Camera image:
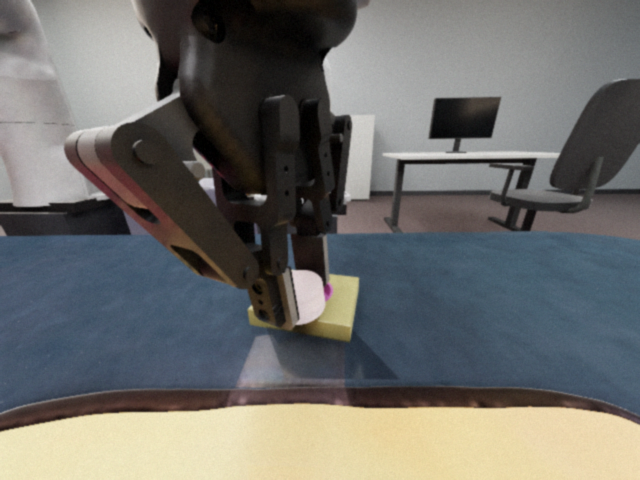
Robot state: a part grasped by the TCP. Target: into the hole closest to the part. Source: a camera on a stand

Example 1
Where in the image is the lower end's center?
(300, 305)
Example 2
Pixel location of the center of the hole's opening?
(306, 290)
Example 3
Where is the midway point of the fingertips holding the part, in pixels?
(297, 291)
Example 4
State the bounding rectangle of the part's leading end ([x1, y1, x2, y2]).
[274, 289, 325, 325]
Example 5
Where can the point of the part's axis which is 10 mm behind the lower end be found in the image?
(297, 293)
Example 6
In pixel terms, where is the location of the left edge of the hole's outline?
(282, 291)
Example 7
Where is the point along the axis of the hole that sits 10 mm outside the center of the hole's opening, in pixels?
(306, 278)
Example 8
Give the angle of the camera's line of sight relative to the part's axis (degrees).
49.2
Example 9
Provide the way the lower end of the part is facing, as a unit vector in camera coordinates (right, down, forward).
[0.10, 0.89, 0.44]
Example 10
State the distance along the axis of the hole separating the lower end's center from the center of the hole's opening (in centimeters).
0.31
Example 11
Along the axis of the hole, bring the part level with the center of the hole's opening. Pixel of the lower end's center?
(300, 309)
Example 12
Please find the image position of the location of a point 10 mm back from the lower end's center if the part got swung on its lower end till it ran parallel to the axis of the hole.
(299, 292)
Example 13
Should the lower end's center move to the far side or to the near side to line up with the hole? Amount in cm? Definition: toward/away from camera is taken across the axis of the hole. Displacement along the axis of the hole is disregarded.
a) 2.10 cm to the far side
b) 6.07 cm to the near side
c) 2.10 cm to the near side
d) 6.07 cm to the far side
a
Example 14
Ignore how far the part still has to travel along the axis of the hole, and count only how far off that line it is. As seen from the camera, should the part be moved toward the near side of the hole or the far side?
far
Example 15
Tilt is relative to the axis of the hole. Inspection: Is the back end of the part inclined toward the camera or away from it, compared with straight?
The back end is inclined 3.4° toward the camera.
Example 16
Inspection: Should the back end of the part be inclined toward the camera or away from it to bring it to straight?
The back end should be inclined 3.4° away from the camera.
